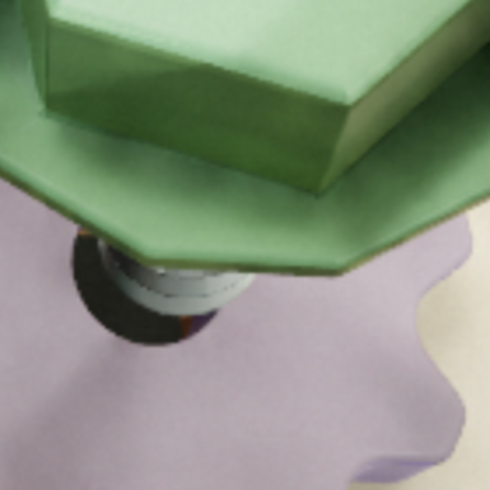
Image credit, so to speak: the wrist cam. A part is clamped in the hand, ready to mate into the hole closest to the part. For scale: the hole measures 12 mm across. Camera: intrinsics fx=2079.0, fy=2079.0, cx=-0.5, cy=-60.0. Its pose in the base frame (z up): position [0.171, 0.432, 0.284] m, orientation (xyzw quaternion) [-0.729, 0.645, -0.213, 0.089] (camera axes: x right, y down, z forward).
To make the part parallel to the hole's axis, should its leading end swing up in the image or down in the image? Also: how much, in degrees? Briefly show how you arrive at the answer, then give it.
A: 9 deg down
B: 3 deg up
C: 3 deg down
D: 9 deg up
Leading end at [173, 242]
30 mm back along its center line: [208, 73]
If it were straight, that would be at [311, 102]
The difference has a component of 25.1 px up in the image
At about 16.05 px/mm, that's 25.1 / 16.05 = 1.6 mm
Its back end leans asin(1.6 / 30) = 3° that way, so its leading end points down in the image
Answer: B

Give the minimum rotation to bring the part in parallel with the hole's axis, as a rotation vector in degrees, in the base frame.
[12, -2, 0]

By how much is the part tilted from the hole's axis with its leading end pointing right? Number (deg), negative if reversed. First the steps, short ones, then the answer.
Leading end at [173, 242]
30 mm back along its center line: [208, 73]
If it were straight, that would be at [311, 102]
The difference has a component of 99.0 px left
At about 16.37 px/mm, that's 99.0 / 16.37 = 6.0 mm
Its back end leans asin(6.0 / 30) = 12° that way, so its leading end points right
Answer: 12

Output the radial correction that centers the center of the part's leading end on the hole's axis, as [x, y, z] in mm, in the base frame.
[0.5, -0.4, 0.0]

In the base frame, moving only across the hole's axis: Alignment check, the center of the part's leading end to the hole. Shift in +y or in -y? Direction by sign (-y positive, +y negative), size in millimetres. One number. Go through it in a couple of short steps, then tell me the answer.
Move right ≈ 0.4 mm, along [0.08, -1.00, 0.00]
Move down in the image ≈ -0.4 mm, along [-1.00, -0.08, 0.00]
y: 0.4 × -1.0 + -0.4 × -0.08 = -0.4 mm
Answer: 0.4
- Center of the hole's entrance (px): [150, 265]
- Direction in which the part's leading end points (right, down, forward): [0.01, 0.46, 0.89]
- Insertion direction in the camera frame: [-0.20, 0.40, 0.89]
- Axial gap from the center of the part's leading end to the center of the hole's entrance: 7.9 mm
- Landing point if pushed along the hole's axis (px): [144, 271]
